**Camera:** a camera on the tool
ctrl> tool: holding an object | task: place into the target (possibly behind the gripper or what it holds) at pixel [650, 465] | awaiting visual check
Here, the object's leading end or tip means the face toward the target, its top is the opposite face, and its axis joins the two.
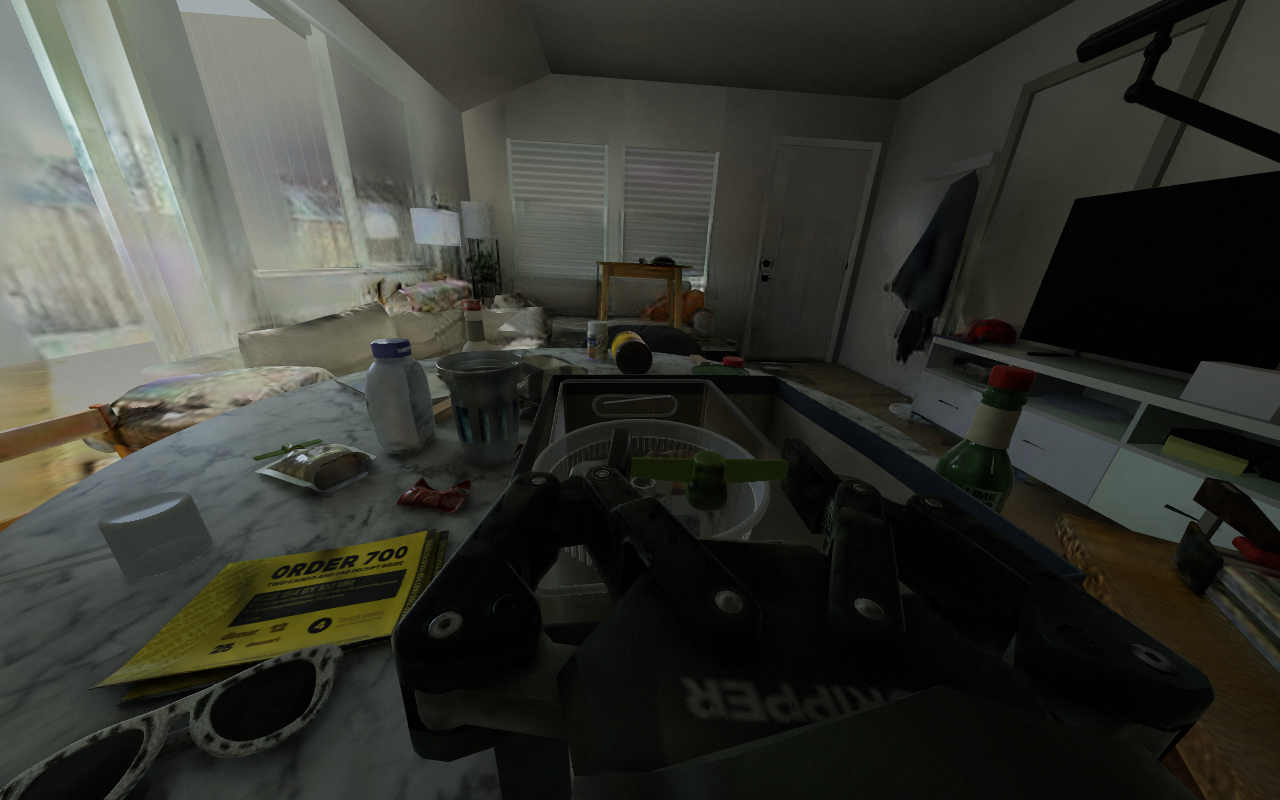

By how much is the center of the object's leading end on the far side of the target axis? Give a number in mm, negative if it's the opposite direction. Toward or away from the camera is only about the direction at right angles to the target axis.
-25.5
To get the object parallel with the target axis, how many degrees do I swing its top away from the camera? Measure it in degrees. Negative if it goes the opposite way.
1
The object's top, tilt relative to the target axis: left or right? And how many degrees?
1 degree left
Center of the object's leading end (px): (705, 501)
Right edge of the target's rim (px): (763, 477)
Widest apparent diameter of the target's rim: 226 px
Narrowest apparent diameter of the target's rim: 122 px
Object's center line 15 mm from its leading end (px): (708, 471)
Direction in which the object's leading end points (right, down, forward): [-0.02, 0.93, 0.37]
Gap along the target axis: 0.2 mm
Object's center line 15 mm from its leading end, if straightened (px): (709, 471)
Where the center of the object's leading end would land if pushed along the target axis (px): (705, 501)
